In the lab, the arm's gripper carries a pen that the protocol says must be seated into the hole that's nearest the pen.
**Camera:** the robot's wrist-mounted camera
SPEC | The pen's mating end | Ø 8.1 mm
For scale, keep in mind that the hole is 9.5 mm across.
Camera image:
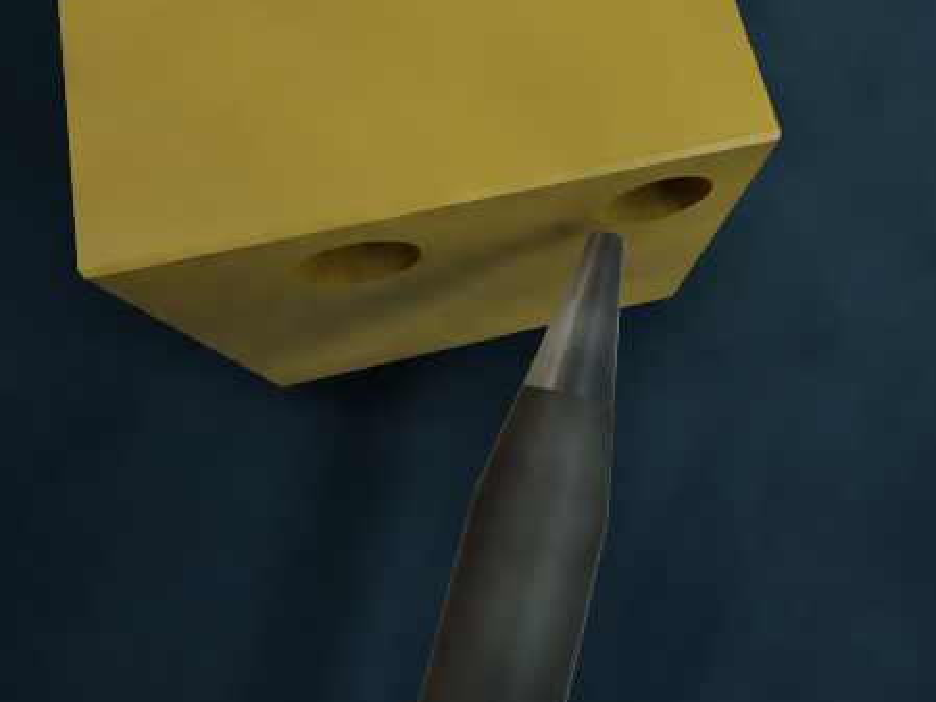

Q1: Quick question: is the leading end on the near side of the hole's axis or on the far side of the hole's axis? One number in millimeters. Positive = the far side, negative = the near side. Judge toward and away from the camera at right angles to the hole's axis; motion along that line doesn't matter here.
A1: -1
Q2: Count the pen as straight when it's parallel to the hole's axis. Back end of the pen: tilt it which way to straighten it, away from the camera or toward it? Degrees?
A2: Away from the camera, 5°
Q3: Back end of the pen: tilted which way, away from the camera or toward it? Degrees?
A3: Toward the camera, 5°
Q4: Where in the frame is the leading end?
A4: [607, 237]
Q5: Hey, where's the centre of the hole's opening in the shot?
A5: [655, 201]
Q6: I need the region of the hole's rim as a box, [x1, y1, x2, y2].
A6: [598, 176, 712, 224]
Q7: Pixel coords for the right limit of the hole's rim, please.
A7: [713, 185]
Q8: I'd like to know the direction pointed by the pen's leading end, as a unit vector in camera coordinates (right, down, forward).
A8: [0.22, -0.92, 0.32]
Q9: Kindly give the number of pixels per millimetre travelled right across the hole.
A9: 12.4
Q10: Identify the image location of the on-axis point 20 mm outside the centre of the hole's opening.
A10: [728, 449]
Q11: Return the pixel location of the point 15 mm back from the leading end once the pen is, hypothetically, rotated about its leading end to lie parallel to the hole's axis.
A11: [657, 425]
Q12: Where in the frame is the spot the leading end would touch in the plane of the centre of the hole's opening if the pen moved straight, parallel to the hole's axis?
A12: [600, 214]
